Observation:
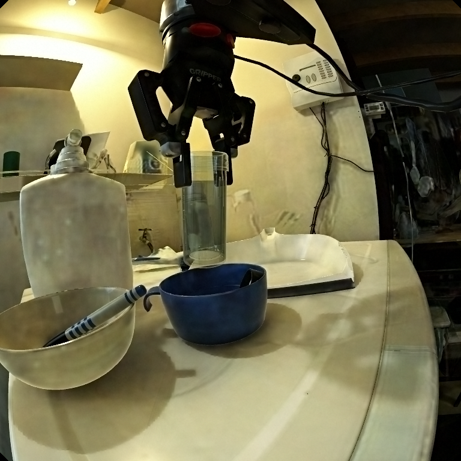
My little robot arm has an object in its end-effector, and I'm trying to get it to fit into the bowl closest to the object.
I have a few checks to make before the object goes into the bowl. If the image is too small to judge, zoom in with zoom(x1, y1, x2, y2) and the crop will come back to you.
zoom(100, 140, 340, 380)
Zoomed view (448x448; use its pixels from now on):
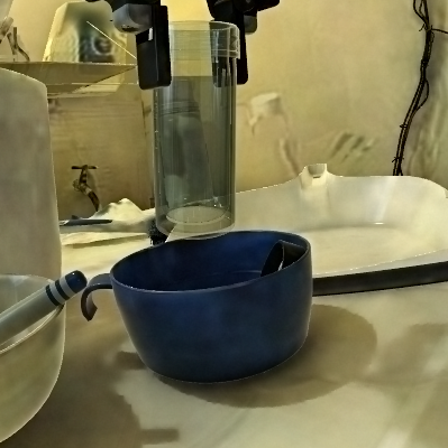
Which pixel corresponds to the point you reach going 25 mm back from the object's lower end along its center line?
(194, 180)
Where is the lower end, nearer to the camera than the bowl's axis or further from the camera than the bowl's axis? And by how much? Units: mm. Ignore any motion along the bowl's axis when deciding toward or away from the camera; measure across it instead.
Unclear from this view: somewhere between 3.0 mm further and 13.0 mm further. A closer look or another angle would help.
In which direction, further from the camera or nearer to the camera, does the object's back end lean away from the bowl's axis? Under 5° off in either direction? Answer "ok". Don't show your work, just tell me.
Nearer
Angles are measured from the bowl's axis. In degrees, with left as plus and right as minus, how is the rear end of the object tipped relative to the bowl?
-6.7°
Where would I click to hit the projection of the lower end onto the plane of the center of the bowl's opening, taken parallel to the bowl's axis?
(200, 253)
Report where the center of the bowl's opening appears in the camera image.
(209, 255)
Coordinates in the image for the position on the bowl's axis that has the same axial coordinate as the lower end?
(204, 226)
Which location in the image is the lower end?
(195, 225)
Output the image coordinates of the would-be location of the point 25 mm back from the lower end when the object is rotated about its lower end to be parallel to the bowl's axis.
(189, 179)
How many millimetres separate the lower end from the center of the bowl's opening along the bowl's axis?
15.9 mm
